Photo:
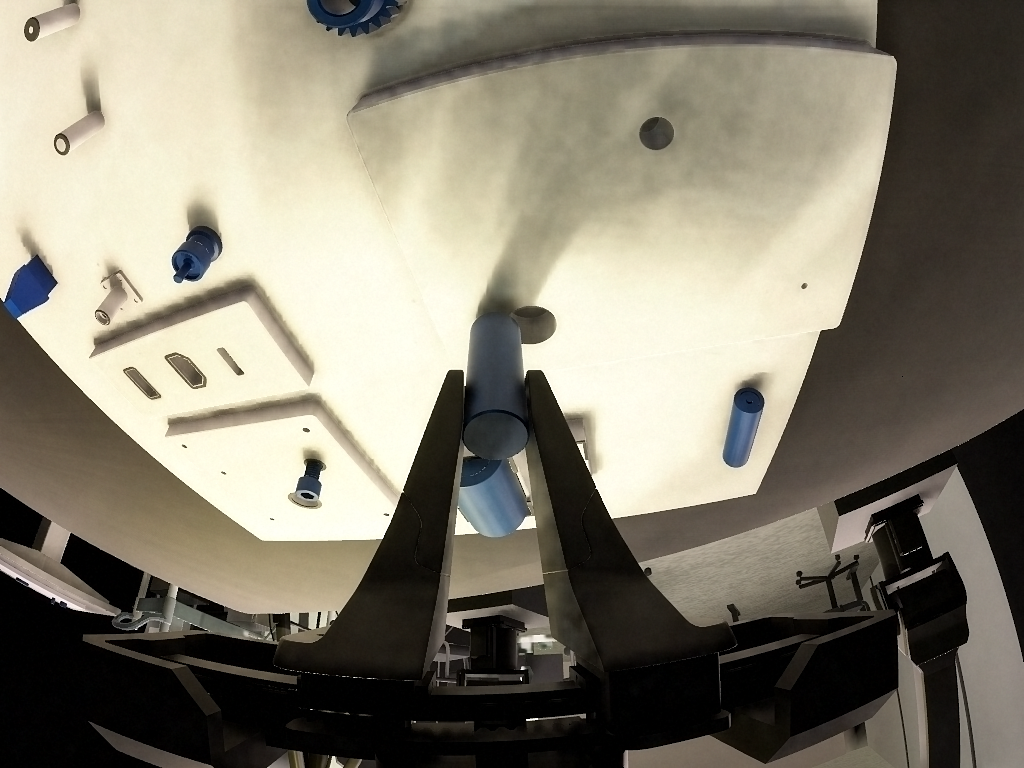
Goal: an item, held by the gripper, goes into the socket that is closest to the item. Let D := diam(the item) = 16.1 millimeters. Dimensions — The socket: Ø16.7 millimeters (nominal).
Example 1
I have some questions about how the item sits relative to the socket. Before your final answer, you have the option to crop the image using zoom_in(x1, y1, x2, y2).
zoom_in(400, 300, 650, 550)
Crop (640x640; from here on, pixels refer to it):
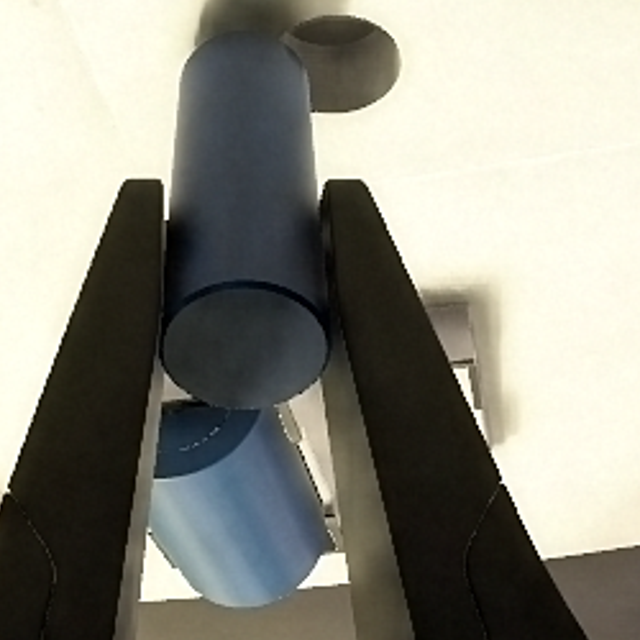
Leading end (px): (243,86)
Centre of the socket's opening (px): (335,66)
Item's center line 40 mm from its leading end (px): (244,288)
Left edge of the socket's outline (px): (269,67)
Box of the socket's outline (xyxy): [269, 15, 400, 113]
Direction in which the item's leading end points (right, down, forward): [-0.03, -0.58, 0.81]
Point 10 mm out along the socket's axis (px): (338,121)
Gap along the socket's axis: 3.7 mm
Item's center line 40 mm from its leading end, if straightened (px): (239,351)
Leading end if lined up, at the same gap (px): (336,86)
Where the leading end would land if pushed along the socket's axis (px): (244,66)

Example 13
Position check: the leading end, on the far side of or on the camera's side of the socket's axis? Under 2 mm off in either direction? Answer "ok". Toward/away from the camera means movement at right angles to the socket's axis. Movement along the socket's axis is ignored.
ok

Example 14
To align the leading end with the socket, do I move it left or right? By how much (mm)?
Right, 11.6 mm

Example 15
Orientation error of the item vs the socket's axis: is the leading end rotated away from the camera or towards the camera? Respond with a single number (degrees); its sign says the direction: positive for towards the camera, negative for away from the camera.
-13

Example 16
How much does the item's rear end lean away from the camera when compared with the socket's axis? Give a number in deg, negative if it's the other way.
-13

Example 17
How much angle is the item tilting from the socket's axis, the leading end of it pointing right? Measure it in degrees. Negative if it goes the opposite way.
-1
